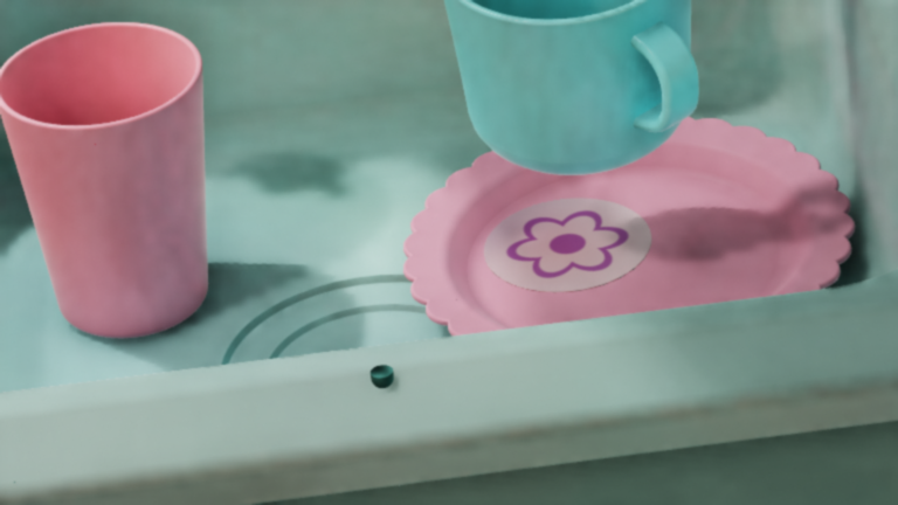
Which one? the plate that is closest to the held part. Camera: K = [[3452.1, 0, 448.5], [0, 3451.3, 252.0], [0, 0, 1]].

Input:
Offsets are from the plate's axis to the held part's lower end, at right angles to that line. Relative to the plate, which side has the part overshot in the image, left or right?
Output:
Left
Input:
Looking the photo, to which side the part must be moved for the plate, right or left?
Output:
Right
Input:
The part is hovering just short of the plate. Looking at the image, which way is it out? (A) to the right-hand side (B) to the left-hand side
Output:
B
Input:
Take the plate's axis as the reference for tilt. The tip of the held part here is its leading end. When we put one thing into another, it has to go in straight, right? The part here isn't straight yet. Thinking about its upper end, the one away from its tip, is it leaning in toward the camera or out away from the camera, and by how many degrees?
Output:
In toward the camera, 6 degrees.
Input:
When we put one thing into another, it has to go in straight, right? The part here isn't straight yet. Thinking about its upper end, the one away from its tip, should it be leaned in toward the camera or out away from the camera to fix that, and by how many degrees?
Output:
Out away from the camera, 6 degrees.
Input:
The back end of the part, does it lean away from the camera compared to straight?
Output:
No
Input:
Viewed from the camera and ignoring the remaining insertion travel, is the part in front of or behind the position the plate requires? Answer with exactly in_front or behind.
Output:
behind
